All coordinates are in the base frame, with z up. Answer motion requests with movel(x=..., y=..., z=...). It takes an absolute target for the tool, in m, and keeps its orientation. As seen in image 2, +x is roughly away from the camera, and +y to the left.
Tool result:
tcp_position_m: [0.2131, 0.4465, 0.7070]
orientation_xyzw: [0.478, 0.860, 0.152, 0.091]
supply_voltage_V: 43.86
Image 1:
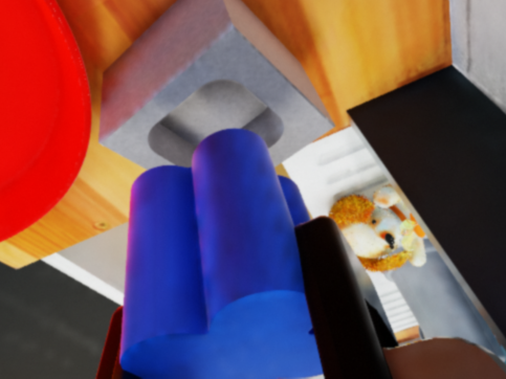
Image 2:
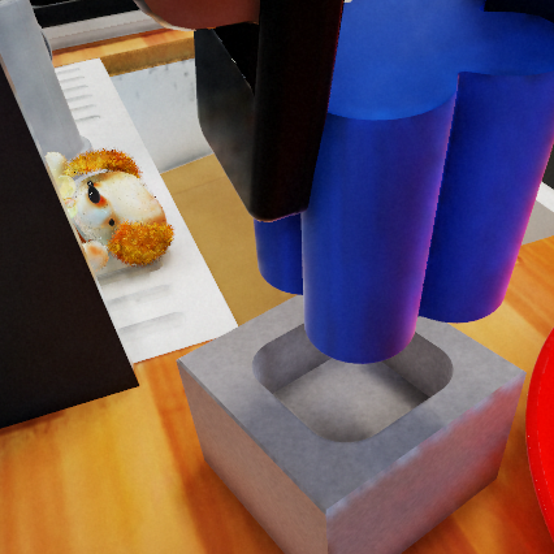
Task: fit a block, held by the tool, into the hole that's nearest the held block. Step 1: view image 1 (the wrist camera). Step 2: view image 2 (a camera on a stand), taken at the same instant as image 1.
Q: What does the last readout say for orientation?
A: [0.478, 0.860, 0.152, 0.091]
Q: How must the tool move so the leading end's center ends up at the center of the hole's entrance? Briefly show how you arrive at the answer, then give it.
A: Now at [0.2131, 0.4465, 0.7070]
Move by [0.0082, 0.0049, -0.0298]
x: 0.2131 + 0.0082 = 0.2213
y: 0.4465 + 0.0049 = 0.4514
z: 0.7070 - 0.0298 = 0.6772
Answer: movel(x=0.2213, y=0.4514, z=0.6772)
